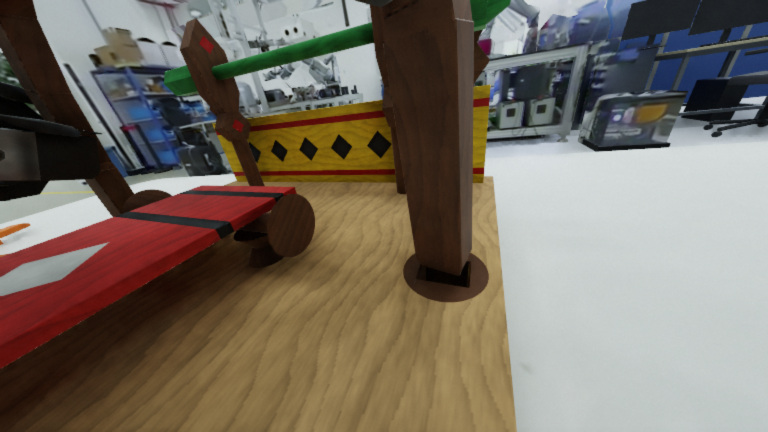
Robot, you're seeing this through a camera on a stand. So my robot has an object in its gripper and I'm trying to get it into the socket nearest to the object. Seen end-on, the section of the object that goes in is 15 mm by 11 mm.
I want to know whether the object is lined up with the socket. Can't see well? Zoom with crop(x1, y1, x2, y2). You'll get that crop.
crop(360, 110, 580, 330)
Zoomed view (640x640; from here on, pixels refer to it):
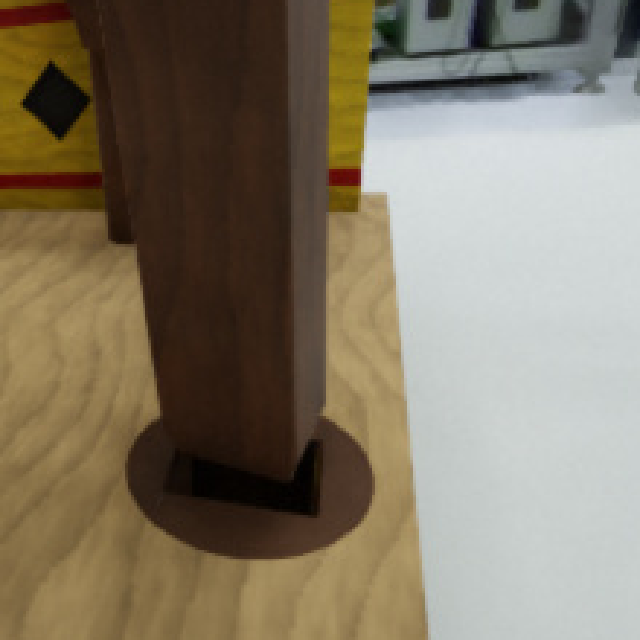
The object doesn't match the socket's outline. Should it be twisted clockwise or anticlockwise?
anticlockwise
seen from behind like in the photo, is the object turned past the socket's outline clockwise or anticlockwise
clockwise
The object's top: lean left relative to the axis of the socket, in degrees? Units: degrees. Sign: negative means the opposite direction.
3
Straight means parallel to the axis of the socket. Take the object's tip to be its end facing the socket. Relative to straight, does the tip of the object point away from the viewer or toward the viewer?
away
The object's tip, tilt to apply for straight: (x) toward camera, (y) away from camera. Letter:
x
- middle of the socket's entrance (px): (244, 465)
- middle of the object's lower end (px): (245, 442)
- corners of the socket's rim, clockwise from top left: (188, 425), (319, 442), (312, 513), (166, 488)
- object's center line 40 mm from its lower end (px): (220, 94)
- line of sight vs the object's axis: 47 degrees
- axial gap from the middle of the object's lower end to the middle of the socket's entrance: 3.4 mm
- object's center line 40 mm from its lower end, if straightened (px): (242, 83)
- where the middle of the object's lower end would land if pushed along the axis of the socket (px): (245, 465)
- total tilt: 5 degrees
